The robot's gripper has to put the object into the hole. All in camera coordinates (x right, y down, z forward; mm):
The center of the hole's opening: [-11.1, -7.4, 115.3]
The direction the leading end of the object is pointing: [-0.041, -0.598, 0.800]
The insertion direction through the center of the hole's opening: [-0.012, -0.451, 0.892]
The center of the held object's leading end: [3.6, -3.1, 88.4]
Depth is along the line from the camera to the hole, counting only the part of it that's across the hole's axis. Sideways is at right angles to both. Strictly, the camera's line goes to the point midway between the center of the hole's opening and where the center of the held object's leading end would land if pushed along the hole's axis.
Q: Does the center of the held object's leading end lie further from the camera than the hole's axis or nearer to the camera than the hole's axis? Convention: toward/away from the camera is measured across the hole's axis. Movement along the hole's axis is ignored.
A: Nearer

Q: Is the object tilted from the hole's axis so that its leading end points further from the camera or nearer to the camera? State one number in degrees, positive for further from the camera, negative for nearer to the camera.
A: -10

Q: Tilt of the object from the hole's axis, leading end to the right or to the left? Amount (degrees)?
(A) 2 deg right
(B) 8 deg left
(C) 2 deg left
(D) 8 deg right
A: C

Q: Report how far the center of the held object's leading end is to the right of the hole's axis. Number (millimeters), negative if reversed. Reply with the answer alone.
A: 13.8
